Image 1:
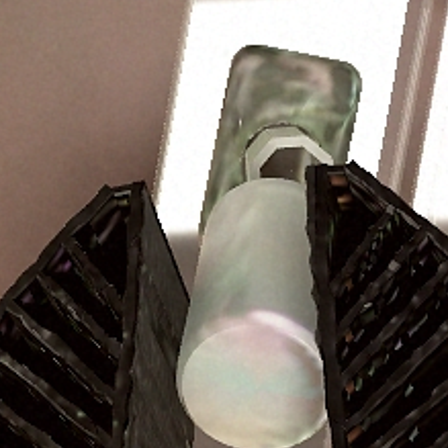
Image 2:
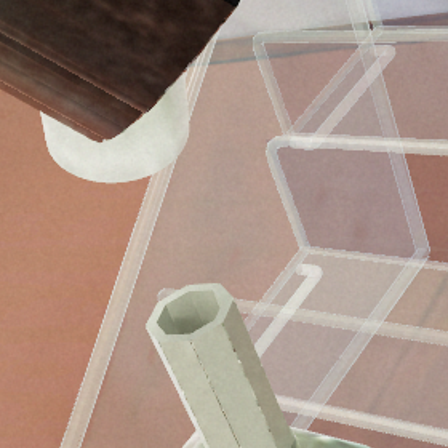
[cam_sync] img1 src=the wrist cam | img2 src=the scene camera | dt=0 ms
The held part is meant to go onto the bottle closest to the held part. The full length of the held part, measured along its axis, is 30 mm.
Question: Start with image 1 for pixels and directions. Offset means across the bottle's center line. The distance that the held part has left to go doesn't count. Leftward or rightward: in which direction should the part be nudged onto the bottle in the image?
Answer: Rightward
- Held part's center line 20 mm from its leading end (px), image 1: [262, 333]
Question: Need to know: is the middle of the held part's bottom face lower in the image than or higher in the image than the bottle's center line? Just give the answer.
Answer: Lower
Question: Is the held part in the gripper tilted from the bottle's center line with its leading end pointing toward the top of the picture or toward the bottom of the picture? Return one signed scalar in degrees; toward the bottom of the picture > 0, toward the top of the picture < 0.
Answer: -21.0
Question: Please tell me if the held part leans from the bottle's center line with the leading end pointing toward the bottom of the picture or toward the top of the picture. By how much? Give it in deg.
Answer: 21.0 degrees up
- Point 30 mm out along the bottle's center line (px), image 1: [306, 199]
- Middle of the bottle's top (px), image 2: [189, 312]
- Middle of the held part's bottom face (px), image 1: [274, 241]
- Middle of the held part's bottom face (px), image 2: [117, 131]
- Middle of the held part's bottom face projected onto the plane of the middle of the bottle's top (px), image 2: [208, 332]
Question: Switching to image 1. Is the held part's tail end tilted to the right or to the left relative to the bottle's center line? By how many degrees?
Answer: 5.5 degrees left
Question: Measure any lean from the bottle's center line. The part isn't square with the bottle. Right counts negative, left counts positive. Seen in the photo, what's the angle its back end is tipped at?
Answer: 5.5°
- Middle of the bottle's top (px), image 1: [292, 178]
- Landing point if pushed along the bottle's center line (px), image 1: [264, 212]
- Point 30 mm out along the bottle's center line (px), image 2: [101, 119]
